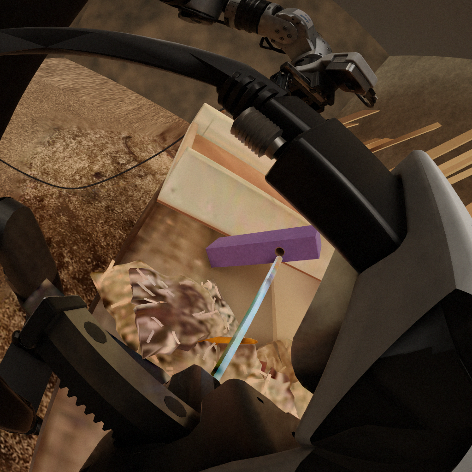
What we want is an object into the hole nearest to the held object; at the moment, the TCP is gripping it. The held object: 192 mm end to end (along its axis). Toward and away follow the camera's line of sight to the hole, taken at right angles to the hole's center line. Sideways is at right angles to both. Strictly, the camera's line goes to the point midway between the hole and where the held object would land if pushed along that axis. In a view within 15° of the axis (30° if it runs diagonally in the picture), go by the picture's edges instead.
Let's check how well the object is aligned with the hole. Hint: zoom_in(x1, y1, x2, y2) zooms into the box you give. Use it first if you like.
zoom_in(230, 200, 330, 300)
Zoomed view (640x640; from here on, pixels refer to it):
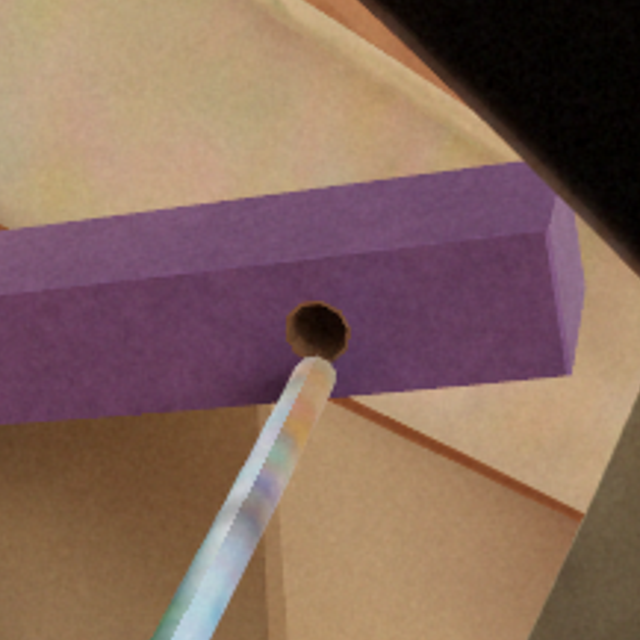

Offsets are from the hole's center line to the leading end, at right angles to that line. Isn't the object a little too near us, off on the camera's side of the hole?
No

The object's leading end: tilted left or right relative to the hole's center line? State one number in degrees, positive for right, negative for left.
0

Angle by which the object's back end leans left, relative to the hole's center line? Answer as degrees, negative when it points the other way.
0

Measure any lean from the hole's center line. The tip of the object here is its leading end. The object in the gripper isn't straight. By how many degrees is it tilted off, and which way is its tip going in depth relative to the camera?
2°, tip away from the camera

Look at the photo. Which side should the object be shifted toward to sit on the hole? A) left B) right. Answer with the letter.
A

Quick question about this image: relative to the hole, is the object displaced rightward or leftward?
It's displaced rightward.

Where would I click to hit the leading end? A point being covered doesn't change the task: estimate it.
(317, 371)

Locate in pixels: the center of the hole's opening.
(317, 332)

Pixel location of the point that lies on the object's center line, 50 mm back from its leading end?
(238, 528)

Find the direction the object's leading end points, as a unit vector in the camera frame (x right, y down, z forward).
[0.36, -0.32, 0.88]

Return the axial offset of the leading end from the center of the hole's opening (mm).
1.9 mm

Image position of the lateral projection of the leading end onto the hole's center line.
(314, 337)

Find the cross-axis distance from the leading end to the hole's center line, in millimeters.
5.8 mm
